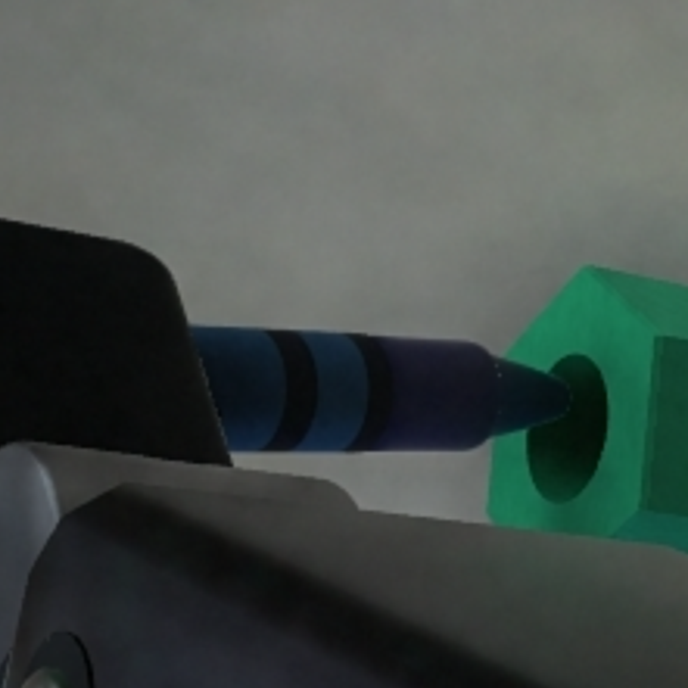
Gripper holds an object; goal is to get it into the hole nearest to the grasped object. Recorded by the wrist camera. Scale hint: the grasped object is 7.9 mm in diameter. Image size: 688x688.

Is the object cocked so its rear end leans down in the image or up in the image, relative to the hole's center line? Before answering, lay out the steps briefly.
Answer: Leading end at (564, 398)
20 mm back along its center line: (337, 392)
If it were straight, that would be at (313, 355)
The difference has a component of 32.8 px down in the image
At about 15.07 px/mm, that's 32.8 / 15.07 = 2.2 mm
Its rear end leans asin(2.2 / 20) = 6° that way, so its leading end points up in the image
Final answer: Down
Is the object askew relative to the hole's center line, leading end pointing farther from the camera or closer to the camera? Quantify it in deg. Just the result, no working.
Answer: Farther, 11°
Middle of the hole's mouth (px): (566, 428)
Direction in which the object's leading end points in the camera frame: [0.73, 0.06, 0.69]
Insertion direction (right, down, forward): [0.83, 0.18, 0.53]
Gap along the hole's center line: 0.7 mm
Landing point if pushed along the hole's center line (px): (572, 399)
